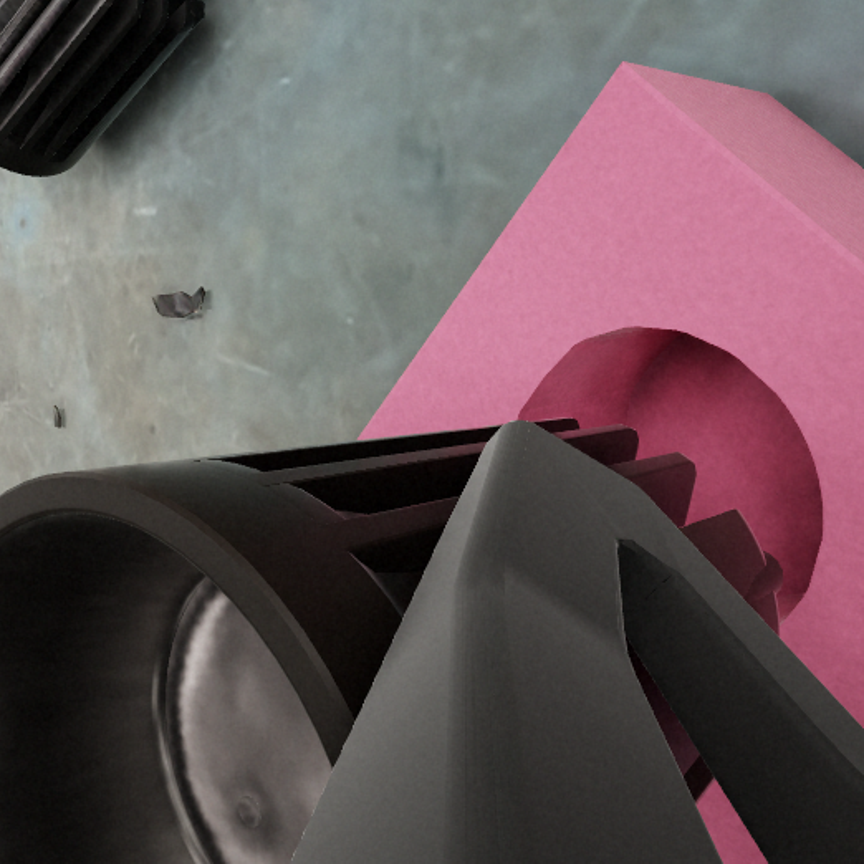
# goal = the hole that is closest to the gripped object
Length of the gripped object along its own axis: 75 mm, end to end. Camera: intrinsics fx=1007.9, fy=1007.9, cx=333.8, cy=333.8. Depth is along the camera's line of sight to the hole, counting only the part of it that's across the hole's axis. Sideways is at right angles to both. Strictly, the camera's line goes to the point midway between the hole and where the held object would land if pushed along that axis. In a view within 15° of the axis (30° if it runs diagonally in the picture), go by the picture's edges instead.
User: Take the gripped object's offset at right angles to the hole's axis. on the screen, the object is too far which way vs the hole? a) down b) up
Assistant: a

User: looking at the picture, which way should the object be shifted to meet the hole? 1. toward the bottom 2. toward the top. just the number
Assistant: 2

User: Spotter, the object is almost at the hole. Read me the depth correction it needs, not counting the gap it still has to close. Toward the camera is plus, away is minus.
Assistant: -0.9 mm

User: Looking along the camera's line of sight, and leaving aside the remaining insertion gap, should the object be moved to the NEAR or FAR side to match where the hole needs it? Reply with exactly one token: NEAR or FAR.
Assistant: FAR

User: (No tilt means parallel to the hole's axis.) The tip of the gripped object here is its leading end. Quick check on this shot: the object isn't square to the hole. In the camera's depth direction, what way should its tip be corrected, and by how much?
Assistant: Toward the camera, 7°

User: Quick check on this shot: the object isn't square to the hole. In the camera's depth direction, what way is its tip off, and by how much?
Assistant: Away from the camera, 7°

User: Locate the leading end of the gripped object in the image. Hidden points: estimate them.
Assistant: [597, 594]

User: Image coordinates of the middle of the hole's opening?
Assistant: [648, 493]

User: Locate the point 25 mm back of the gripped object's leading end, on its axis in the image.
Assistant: [494, 650]

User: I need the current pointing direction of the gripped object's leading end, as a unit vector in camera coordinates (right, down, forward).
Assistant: [0.63, -0.02, 0.78]

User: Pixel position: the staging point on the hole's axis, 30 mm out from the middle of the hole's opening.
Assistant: [524, 539]

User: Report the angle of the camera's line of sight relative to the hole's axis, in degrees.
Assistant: 31

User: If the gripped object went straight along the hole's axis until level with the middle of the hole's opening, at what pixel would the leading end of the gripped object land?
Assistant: [684, 552]

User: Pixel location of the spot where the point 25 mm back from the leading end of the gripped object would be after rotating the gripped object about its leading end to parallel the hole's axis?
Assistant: [471, 656]

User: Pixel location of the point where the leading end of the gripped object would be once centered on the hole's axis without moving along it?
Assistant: [559, 526]
